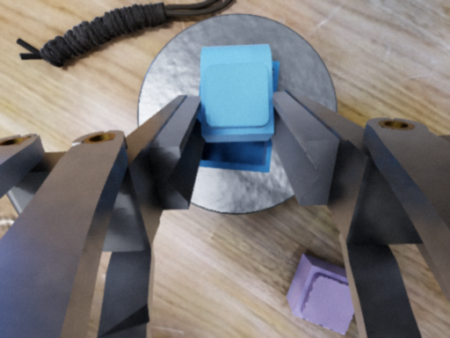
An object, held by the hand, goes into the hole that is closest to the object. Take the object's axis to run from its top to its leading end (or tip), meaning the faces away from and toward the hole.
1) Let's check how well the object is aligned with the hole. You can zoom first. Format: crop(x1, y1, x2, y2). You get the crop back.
crop(130, 30, 330, 230)
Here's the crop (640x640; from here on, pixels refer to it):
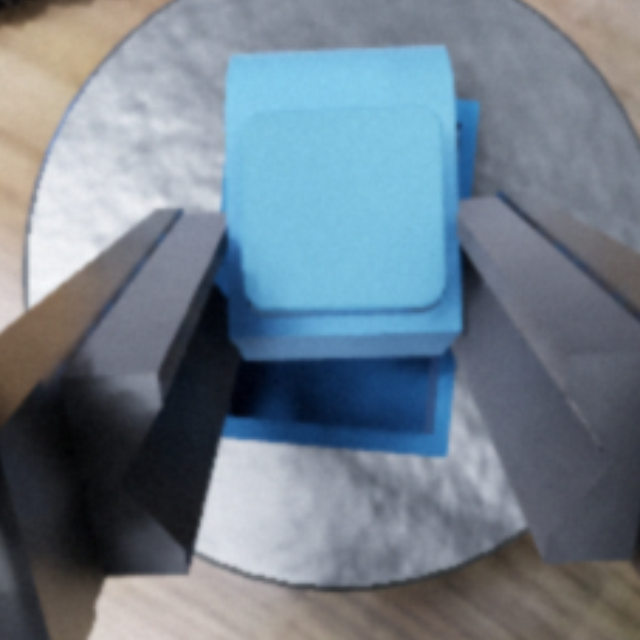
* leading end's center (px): (339, 212)
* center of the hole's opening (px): (338, 270)
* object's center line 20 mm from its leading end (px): (340, 158)
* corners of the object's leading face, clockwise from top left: (240, 72), (433, 64), (442, 355), (244, 360)
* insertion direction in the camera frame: [0.04, -0.01, 1.00]
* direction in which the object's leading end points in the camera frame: [0.04, 0.05, 1.00]
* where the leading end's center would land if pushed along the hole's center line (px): (339, 224)
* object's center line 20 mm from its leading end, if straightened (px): (340, 167)
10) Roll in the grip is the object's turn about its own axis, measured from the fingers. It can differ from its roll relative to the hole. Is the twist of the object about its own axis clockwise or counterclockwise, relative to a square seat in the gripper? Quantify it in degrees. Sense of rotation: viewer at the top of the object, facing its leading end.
clockwise, 1°
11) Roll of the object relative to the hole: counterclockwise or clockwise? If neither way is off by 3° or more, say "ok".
counterclockwise
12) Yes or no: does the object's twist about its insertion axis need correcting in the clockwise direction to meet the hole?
Yes
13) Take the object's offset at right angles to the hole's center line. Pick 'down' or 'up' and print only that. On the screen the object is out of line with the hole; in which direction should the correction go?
down
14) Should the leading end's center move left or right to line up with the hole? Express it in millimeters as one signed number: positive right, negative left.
-0.2
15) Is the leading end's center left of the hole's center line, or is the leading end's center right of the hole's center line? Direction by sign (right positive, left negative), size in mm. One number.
0.2
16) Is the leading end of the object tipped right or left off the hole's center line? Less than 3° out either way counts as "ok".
ok
